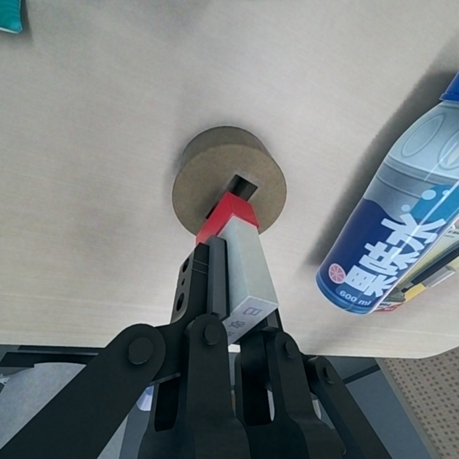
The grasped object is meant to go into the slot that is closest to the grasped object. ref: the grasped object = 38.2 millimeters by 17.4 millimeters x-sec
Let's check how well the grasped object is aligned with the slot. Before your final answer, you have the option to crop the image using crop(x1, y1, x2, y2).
crop(110, 160, 340, 390)
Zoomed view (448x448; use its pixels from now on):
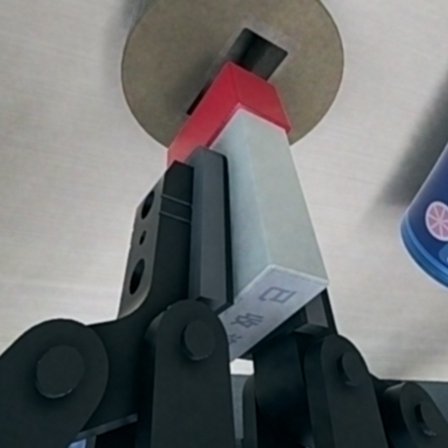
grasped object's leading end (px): [218, 120]
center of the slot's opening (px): [234, 84]
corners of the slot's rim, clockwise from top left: [244, 26], [289, 52], [226, 132], [185, 113]
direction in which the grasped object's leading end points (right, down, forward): [-0.11, -0.61, 0.79]

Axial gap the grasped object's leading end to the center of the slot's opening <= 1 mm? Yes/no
no
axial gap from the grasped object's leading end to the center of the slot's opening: 17 mm
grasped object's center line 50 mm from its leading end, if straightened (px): [234, 260]
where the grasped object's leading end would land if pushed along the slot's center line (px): [215, 90]

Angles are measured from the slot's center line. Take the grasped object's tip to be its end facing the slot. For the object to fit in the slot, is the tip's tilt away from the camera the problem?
Yes

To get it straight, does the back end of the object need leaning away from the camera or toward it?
Away from the camera

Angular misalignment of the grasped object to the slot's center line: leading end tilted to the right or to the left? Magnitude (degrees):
left, 1°

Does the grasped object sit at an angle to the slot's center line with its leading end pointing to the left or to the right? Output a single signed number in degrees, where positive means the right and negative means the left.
-1
